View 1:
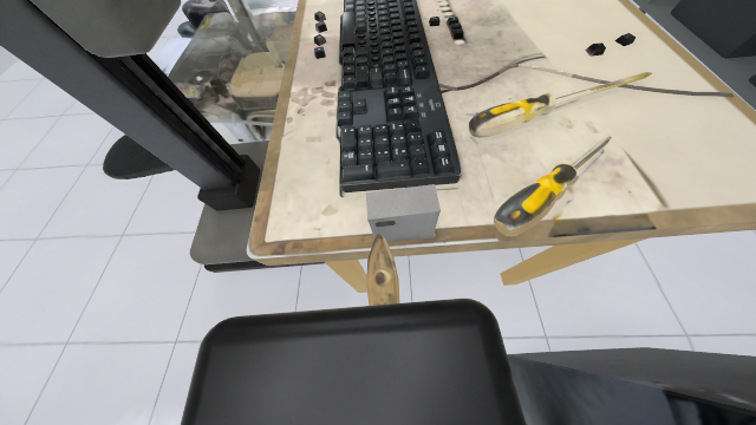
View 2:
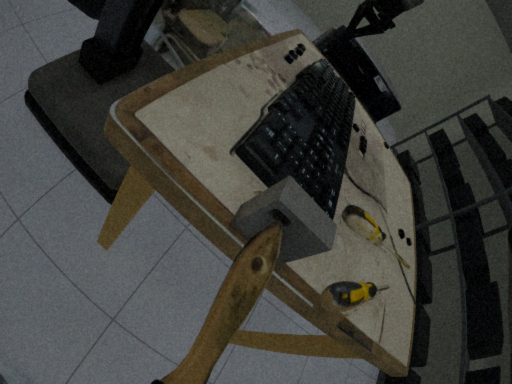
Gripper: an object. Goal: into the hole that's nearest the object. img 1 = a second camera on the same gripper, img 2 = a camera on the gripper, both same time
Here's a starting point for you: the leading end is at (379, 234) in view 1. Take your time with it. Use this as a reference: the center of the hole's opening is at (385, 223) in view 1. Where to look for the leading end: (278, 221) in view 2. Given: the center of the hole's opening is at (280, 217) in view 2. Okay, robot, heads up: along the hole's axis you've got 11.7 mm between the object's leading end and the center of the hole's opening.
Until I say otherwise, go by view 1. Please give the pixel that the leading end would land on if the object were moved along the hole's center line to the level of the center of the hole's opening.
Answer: (378, 220)
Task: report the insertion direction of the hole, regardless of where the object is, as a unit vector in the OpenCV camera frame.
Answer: [-0.08, -0.89, 0.45]
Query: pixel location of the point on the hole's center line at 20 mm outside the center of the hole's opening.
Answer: (387, 247)
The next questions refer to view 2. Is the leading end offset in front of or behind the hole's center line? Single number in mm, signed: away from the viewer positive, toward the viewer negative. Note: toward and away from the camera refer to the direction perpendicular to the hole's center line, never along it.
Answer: -10.2
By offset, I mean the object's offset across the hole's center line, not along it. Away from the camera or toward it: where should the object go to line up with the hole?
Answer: Away from it
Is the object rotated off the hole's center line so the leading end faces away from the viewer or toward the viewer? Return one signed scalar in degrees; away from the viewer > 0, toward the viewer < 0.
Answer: -3
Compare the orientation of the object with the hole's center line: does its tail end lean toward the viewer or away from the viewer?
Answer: Away
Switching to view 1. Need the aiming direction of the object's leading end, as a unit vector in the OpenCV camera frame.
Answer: [-0.07, -0.92, 0.38]
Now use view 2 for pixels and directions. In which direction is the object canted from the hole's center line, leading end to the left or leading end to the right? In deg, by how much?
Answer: Right, 3°
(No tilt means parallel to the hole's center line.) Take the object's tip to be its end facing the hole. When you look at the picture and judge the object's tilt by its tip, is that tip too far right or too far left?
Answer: The tip is too far right.
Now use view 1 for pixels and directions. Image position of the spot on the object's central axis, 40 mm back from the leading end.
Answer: (383, 288)
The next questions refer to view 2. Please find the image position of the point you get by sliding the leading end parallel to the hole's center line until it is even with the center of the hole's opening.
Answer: (283, 208)
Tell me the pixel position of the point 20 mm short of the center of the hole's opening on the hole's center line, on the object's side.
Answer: (270, 240)
